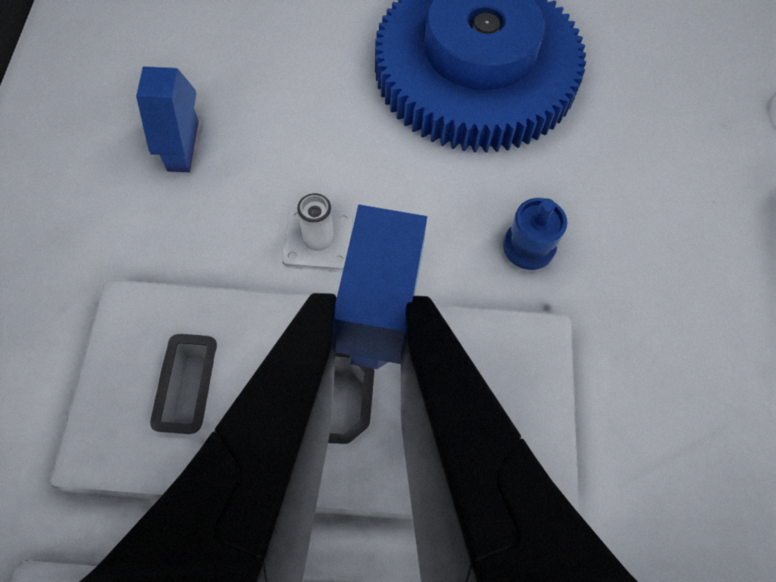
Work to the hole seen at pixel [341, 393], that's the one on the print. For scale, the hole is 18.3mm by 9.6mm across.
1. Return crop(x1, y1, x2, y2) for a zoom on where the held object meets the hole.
crop(250, 220, 540, 510)
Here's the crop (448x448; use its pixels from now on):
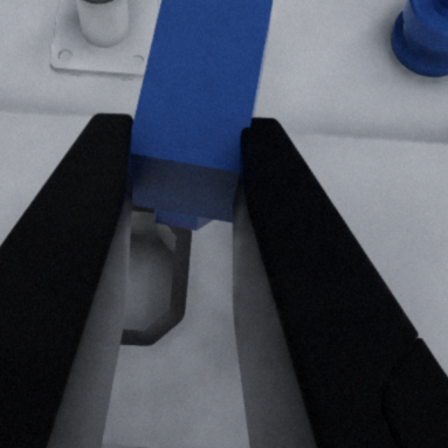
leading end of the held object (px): (199, 163)
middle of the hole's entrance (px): (140, 268)
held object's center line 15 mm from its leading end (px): (201, 117)
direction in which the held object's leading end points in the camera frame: [-0.03, 0.40, 0.92]
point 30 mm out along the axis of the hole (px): (132, 201)
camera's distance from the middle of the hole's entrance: 16.2 cm
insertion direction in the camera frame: [-0.03, 0.42, 0.91]
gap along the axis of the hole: 29 mm
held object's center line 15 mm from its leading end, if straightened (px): (201, 115)
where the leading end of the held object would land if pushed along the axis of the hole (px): (196, 233)
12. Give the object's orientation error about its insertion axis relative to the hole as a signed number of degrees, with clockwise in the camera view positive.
8°
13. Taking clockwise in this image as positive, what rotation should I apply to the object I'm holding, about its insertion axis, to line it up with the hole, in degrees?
-8°
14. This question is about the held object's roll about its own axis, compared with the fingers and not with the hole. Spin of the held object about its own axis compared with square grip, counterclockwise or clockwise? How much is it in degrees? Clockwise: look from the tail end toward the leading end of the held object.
10° clockwise
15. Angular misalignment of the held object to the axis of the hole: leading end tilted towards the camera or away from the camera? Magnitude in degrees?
1° away
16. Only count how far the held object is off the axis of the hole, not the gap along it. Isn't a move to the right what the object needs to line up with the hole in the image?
No
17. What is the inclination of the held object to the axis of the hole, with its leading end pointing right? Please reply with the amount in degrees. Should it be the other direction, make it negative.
0
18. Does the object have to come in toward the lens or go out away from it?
in
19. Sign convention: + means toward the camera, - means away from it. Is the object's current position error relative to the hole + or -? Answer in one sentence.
The error is -.
